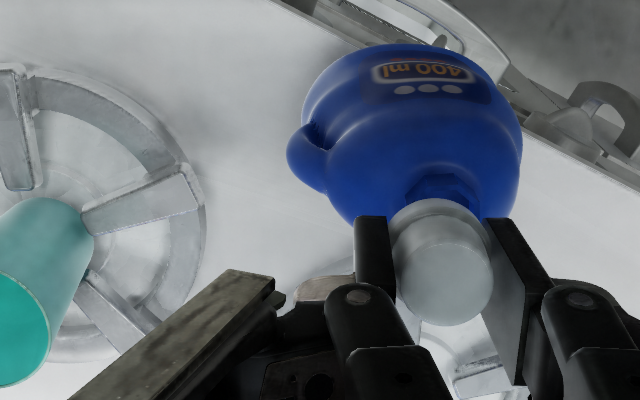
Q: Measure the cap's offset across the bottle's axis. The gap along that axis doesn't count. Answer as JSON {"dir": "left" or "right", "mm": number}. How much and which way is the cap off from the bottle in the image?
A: {"dir": "left", "mm": 5}
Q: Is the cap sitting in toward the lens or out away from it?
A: in
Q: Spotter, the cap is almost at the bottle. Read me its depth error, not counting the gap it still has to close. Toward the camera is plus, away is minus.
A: +2 mm
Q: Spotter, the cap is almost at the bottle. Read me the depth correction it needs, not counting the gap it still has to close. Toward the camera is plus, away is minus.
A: -2 mm
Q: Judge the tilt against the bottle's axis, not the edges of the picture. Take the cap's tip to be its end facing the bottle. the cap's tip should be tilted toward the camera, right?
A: yes
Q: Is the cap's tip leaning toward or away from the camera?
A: It's leaning away from the camera.
